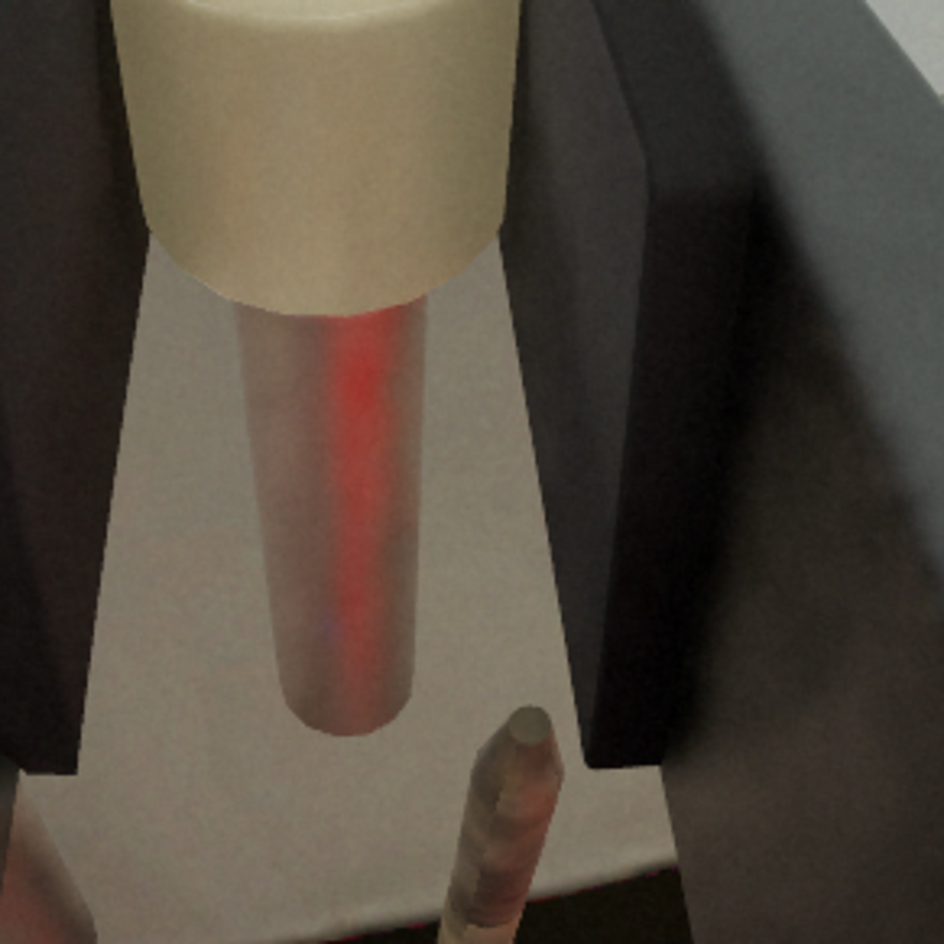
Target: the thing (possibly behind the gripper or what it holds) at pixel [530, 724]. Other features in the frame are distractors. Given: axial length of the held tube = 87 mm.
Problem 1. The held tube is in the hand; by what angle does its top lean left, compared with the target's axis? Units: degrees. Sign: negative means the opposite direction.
1

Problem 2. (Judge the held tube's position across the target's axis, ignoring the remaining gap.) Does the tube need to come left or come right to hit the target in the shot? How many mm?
Right, 16.9 mm

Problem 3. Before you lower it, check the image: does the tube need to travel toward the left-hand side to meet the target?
No

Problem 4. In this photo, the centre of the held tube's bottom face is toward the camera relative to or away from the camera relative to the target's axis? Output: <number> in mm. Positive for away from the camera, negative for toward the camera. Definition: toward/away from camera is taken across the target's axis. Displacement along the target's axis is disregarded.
2.2

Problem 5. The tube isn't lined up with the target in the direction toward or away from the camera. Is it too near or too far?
Too far

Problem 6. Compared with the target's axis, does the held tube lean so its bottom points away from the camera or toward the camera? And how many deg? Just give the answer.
toward, 1°
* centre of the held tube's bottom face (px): (346, 676)
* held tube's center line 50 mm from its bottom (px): (332, 341)
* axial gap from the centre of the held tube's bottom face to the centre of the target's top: 1.3 mm
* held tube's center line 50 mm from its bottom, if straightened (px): (344, 349)
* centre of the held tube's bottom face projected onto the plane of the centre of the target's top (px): (346, 682)
